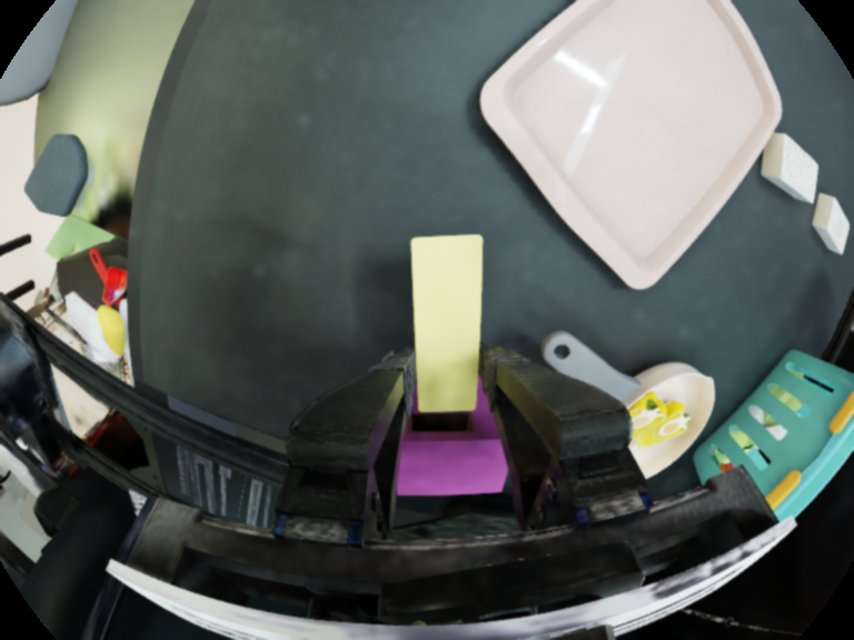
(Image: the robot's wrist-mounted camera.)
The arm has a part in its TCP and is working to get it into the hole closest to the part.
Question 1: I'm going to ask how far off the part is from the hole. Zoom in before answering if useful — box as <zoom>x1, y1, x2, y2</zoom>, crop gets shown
<zoom>320, 110, 680, 470</zoom>
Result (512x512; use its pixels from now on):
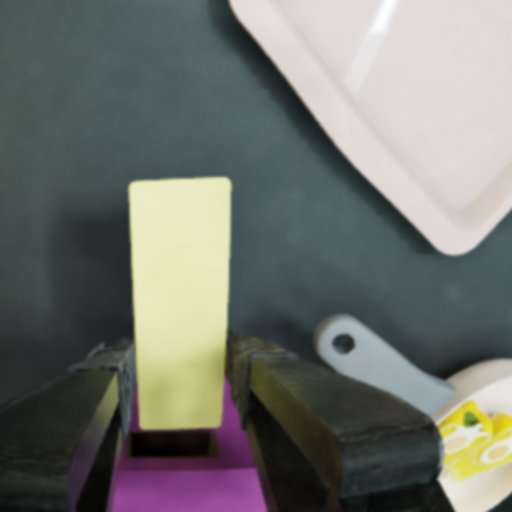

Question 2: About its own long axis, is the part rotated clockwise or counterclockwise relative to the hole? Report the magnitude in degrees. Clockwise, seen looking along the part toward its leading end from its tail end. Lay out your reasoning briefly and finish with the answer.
Across its leading end, its midline runs from (140, 422) to (219, 420)
Matched to the hole, that would run from (140, 423) to (219, 419)
So it's rolled about 2° clockwise
So: clockwise, 2°

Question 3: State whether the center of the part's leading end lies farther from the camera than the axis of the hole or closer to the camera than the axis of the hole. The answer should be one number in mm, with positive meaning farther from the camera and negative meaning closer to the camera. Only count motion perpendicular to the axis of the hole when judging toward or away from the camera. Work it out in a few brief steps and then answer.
Leading end at (179, 421), hole at (171, 444)
Gap along the axis ≈ 11.6 mm
Pushed straight in, it lands at (177, 447)
Its miss has a component of 2.9 px closer to the camera
Scale that way ≈ 1.98 px/mm
Offset = 2.9 / 1.98 = 1.5 mm
So: -1.5

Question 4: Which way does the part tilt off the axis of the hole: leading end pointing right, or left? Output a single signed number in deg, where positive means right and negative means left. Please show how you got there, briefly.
Leading end at (179, 421)
50 mm back along its center line: (179, 272)
If it were straight, that would be at (190, 278)
The difference has a component of 11.3 px left
At about 3.62 px/mm, that's 11.3 / 3.62 = 3.1 mm
Its tail end leans asin(3.1 / 50) = 4° that way, so its leading end points right
So: +4

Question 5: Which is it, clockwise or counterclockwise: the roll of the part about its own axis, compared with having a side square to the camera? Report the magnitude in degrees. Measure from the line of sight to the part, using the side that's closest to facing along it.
counterclockwise, 3°

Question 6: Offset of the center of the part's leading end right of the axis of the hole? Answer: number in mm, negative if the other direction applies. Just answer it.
+2.0

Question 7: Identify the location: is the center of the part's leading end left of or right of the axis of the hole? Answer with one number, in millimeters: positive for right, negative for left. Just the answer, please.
+2.0

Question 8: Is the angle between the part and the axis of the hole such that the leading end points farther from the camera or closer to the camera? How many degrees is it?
closer, 5°

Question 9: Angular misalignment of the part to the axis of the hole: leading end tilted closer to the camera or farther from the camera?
closer
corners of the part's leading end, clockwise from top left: (140, 414), (217, 411), (221, 429), (139, 431)
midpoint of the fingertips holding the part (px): (179, 342)
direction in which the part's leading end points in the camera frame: [0.03, 0.94, 0.34]
